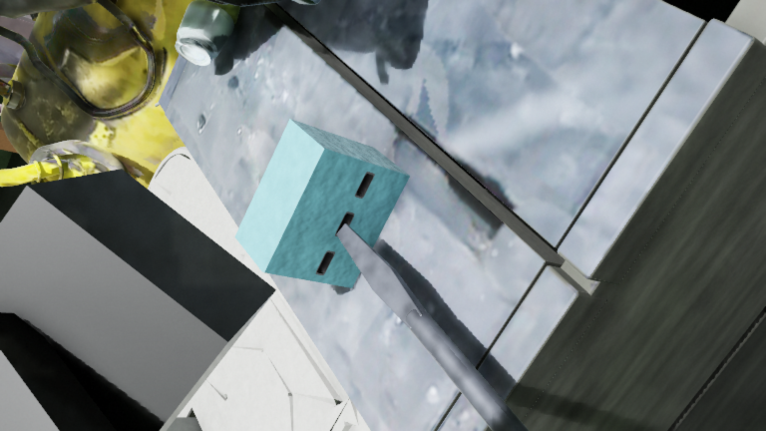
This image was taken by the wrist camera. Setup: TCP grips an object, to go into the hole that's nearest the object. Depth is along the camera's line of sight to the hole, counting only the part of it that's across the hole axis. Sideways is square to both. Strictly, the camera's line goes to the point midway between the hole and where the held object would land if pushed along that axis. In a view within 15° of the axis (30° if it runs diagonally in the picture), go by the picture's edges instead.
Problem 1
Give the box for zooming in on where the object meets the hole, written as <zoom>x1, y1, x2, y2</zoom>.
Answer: <zoom>300, 180, 400, 280</zoom>
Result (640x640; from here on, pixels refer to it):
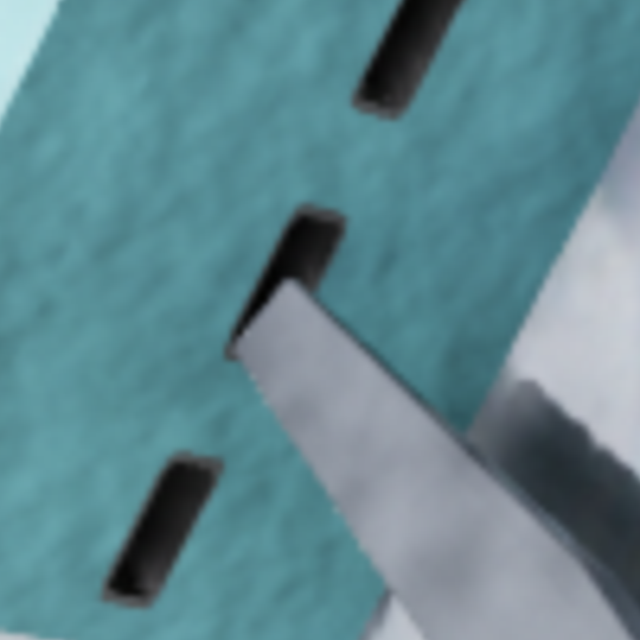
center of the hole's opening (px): (286, 286)
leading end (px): (264, 313)
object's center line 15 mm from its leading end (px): (397, 470)
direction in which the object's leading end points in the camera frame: [-0.48, -0.51, 0.71]
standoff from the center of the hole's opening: 2.9 mm
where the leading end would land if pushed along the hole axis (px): (237, 287)
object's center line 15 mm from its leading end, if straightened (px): (409, 456)
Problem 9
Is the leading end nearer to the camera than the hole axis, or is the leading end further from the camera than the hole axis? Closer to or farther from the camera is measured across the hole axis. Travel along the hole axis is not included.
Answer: nearer
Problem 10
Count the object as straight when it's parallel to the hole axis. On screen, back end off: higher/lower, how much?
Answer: Lower, 4°
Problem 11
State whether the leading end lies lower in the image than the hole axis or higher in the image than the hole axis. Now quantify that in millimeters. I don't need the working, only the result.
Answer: 1.8 mm lower
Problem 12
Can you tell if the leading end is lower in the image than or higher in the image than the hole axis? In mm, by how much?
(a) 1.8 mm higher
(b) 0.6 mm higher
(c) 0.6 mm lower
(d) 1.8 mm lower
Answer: d
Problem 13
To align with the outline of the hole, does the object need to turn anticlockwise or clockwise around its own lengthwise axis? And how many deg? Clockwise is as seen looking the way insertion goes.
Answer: 13° anticlockwise
